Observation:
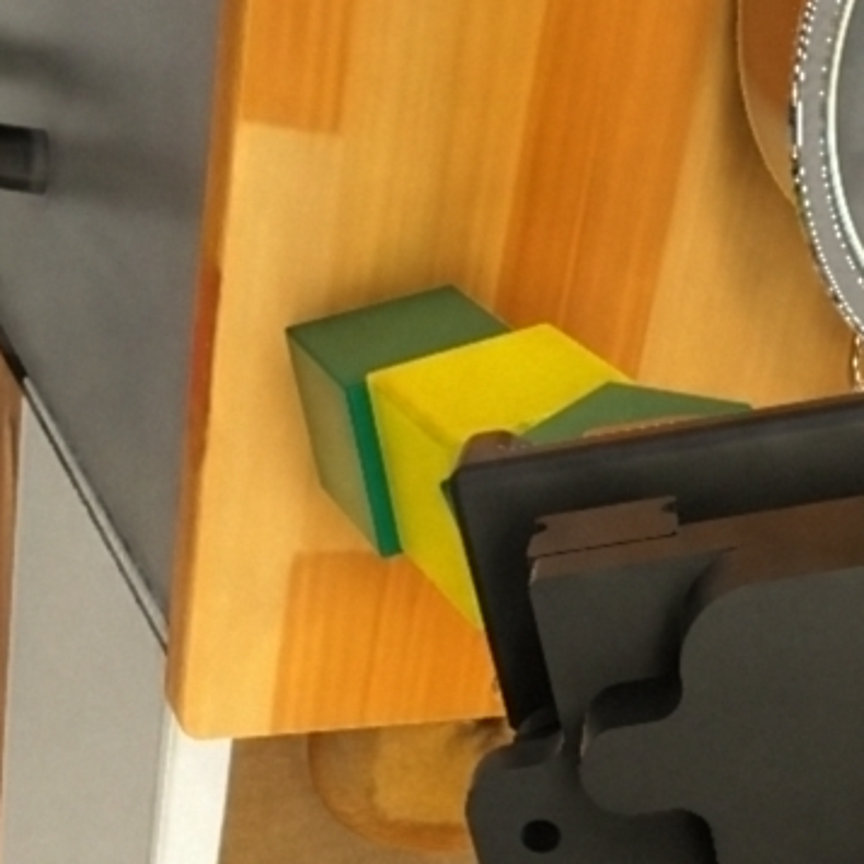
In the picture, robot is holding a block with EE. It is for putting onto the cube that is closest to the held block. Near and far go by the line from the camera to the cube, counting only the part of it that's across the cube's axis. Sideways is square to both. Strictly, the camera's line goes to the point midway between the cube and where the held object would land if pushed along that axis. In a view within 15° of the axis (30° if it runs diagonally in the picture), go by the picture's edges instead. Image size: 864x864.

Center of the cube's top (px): x=560, y=510
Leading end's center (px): x=562, y=525
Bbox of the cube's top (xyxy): [444, 384, 661, 634]
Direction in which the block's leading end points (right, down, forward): [-0.65, -0.21, 0.73]
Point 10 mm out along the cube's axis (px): x=594, y=539
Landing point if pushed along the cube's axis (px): x=533, y=499
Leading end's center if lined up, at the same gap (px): x=590, y=536
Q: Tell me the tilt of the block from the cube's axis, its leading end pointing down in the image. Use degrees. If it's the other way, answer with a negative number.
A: 14.9
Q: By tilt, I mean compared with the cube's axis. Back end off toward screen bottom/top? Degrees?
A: Toward screen top, 14.9°
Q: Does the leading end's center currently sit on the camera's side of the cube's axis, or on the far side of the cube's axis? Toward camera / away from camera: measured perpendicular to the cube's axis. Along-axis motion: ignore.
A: Camera's side
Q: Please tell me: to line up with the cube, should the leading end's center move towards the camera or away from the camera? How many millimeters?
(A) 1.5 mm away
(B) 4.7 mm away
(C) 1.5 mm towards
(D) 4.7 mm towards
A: B
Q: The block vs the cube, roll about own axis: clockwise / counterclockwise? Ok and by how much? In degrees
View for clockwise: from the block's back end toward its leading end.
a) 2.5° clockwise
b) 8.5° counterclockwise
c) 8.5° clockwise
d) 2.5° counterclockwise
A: b
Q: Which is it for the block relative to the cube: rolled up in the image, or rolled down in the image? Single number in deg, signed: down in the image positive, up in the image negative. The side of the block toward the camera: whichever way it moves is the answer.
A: 8.5
